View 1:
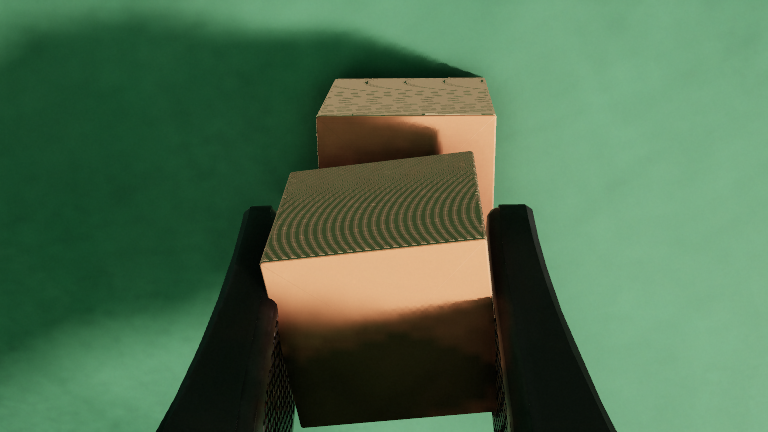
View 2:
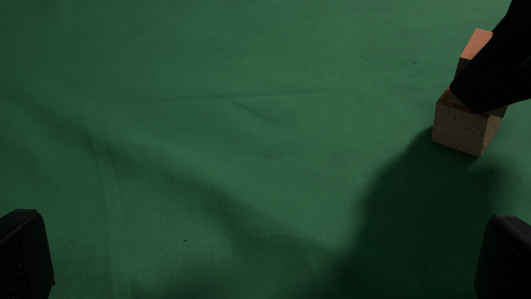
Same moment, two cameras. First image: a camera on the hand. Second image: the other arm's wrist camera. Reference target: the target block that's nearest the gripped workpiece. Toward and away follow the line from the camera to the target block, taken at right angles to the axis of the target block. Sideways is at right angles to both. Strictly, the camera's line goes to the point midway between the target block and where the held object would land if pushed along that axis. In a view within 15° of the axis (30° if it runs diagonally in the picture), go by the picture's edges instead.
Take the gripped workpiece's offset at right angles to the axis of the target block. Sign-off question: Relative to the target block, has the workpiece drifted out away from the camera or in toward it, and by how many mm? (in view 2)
In toward the camera, 3.8 mm
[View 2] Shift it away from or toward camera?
Away
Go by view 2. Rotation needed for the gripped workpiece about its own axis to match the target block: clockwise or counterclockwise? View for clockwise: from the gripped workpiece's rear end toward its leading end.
Clockwise
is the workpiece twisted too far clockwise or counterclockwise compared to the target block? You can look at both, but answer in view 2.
counterclockwise
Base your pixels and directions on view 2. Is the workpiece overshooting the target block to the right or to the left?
right
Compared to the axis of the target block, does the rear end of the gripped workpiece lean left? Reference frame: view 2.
No
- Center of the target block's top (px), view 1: (406, 197)
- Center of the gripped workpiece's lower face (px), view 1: (392, 238)
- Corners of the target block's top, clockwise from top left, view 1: (314, 115), (497, 113), (492, 273), (323, 273)
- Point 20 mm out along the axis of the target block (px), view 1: (402, 243)
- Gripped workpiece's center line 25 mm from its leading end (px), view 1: (387, 322)
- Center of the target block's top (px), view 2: (472, 95)
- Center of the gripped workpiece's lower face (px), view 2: (482, 93)
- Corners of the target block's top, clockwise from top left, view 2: (457, 74), (508, 88), (488, 118), (435, 102)
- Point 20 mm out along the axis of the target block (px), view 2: (477, 65)
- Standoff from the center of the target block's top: 4.6 mm
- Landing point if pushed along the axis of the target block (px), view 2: (480, 100)
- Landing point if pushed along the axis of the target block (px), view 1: (393, 227)
